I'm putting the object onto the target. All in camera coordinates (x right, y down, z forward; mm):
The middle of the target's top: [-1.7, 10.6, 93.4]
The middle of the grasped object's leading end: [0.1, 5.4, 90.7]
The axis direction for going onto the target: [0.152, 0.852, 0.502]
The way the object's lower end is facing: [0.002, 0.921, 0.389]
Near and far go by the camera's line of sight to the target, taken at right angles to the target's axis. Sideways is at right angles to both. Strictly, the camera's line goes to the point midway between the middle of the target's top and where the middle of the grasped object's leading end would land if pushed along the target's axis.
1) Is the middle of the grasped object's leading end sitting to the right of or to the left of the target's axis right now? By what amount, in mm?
2.6 mm right
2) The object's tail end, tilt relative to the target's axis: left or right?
right
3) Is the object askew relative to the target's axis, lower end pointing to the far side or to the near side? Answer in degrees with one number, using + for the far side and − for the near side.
-7
